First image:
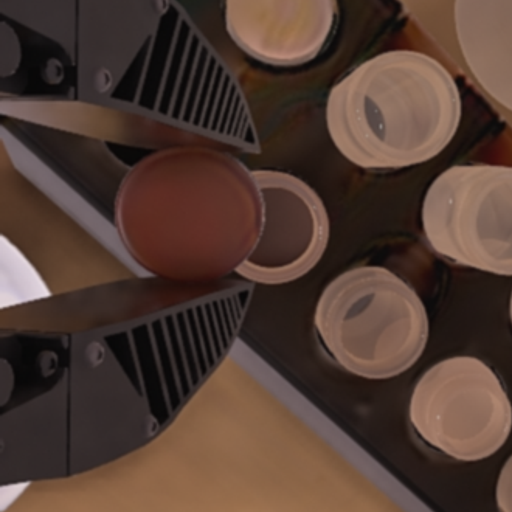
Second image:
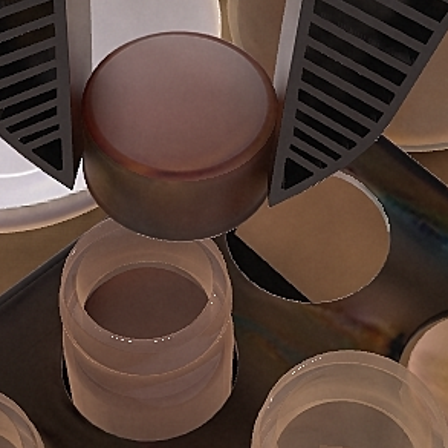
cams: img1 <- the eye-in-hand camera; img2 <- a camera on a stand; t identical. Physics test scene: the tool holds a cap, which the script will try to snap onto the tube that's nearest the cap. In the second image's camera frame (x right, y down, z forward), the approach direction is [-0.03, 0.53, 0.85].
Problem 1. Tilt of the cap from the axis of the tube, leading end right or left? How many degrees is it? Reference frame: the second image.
Left, 1°
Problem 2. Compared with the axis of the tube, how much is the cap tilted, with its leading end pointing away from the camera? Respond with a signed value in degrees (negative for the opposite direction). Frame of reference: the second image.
-1
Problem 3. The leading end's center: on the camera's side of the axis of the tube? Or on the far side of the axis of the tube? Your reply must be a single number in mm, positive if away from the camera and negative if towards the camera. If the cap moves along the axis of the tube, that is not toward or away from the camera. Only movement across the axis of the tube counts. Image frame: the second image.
+17.3
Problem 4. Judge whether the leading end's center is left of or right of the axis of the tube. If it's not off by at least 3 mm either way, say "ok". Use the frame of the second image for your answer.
Right
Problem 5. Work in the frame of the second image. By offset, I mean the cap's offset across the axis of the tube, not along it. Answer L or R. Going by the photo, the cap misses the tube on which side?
R
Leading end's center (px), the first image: (195, 211)
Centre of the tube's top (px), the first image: (273, 230)
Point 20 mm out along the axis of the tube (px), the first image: (277, 237)
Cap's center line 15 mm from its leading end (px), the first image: (190, 214)
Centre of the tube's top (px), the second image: (144, 276)
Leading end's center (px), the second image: (179, 162)
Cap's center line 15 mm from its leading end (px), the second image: (180, 101)
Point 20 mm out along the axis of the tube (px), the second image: (139, 202)
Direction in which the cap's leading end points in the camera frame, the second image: [-0.05, 0.54, 0.84]
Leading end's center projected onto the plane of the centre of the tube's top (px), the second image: (180, 184)
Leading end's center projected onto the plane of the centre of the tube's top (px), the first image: (196, 210)
